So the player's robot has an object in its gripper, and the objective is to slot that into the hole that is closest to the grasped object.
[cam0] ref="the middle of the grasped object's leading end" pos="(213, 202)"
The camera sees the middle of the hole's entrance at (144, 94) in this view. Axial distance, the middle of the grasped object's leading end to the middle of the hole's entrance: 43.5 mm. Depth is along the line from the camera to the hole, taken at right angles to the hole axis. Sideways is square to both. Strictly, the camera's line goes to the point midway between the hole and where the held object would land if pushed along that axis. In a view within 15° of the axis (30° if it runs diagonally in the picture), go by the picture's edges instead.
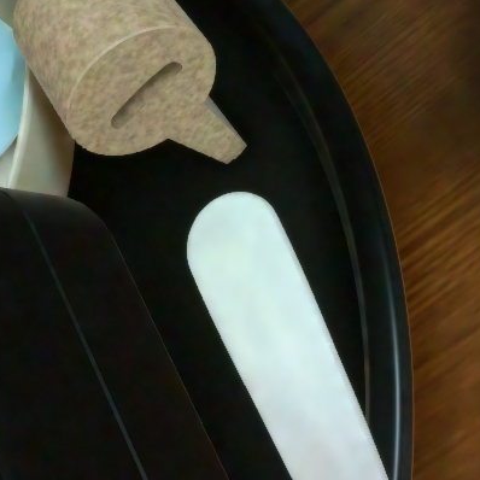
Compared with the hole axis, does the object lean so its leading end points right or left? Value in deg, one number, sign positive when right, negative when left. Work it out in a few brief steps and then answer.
Leading end at (213, 202)
50 mm back along its center line: (312, 411)
If it were straight, that would be at (345, 391)
The difference has a component of 38.2 px left
At about 5.45 px/mm, that's 38.2 / 5.45 = 7.0 mm
Its tail end leans asin(7.0 / 50) = 8° that way, so its leading end points right
So: 8
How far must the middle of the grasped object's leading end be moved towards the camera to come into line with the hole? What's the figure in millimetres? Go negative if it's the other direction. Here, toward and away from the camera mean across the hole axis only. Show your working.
Leading end at (213, 202), hole at (144, 94)
Gap along the axis ≈ 43.5 mm
Pushed straight in, it lands at (127, 79)
Its miss has a component of 22.6 px towards the camera
Scale that way ≈ 2.63 px/mm
Offset = 22.6 / 2.63 = 8.6 mm
So: -8.6
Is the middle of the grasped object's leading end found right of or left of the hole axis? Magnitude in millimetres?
1.3 mm left
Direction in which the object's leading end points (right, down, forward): [-0.37, -0.71, 0.60]
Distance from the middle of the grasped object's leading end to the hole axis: 8.7 mm
